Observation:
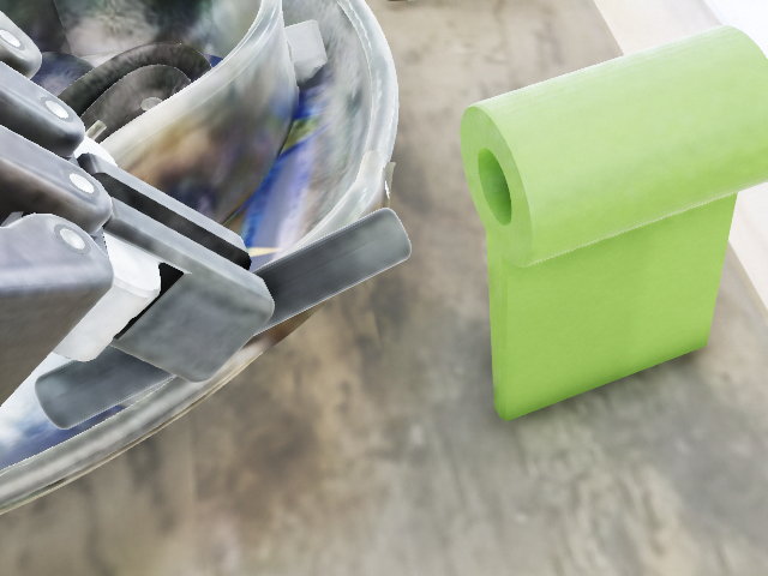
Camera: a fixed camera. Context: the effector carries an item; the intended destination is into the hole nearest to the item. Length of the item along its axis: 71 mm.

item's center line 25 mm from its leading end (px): [279, 290]
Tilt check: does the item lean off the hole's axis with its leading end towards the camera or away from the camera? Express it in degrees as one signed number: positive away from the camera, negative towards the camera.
-7
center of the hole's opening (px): [494, 187]
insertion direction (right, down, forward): [0.93, -0.32, 0.20]
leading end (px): [402, 229]
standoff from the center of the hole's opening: 19 mm
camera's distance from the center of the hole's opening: 22.9 cm
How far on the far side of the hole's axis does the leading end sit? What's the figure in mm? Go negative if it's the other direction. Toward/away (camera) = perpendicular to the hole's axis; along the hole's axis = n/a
2
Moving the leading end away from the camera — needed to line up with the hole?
no
